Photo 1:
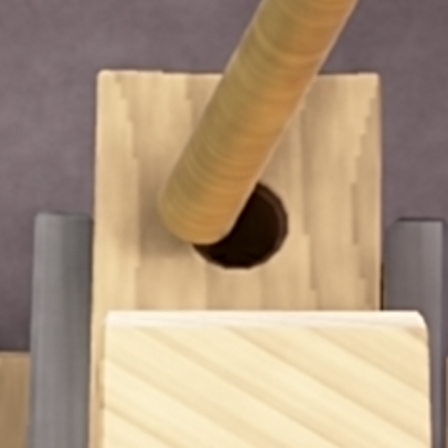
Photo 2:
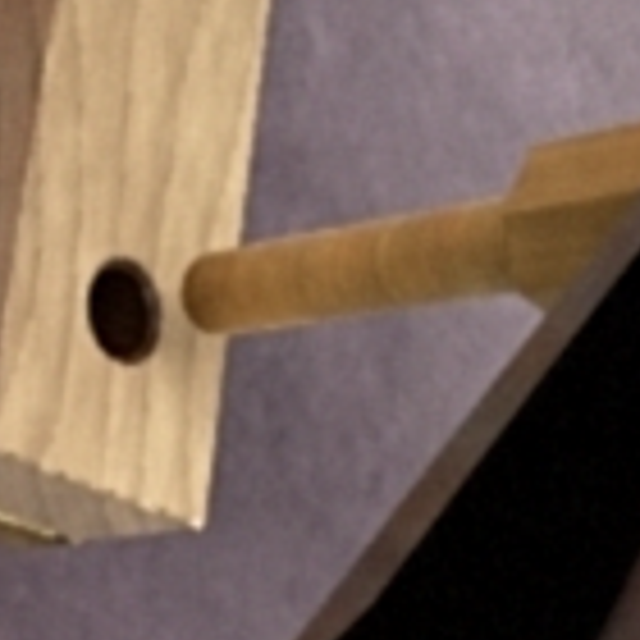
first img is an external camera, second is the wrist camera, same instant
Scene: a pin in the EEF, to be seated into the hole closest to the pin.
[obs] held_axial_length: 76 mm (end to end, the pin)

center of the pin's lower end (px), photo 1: (190, 220)
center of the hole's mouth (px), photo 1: (237, 222)
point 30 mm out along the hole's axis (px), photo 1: (237, 38)
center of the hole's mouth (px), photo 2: (126, 311)
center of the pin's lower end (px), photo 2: (207, 295)
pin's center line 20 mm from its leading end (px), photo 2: (365, 269)
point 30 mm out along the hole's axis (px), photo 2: (475, 252)
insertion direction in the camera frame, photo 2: [-0.87, 0.15, 0.46]
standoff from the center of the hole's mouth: 4.1 mm
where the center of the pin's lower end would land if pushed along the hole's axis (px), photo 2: (163, 302)
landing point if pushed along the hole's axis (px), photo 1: (190, 243)
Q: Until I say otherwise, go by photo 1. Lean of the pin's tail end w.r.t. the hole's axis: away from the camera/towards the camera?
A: away
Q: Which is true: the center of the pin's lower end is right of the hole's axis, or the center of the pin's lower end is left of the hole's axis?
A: left
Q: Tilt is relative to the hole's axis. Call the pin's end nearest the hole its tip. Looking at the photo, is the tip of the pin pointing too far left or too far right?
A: It's pointing too far left.
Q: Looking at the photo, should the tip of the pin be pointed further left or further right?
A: It should be pointed further right.
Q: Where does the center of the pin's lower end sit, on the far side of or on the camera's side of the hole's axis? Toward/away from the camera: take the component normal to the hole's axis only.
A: camera's side
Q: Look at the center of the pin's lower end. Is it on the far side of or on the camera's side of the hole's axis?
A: camera's side
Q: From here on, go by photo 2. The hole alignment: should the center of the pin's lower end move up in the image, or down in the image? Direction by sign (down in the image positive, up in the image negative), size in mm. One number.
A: +0.2
